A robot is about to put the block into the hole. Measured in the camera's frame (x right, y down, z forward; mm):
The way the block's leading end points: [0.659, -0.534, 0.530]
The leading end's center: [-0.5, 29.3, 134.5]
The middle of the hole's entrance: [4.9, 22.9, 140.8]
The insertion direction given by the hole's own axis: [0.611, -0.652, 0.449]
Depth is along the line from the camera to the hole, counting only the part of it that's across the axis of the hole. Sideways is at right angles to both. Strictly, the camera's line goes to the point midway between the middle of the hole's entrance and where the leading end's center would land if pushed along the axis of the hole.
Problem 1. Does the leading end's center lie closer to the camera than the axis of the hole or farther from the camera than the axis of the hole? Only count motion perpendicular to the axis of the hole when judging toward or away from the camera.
Closer

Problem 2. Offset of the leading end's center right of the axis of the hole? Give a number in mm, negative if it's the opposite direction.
0.7

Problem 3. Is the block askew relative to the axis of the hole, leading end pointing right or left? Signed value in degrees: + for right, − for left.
6

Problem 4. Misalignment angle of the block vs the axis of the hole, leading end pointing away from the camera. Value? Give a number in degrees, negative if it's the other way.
6
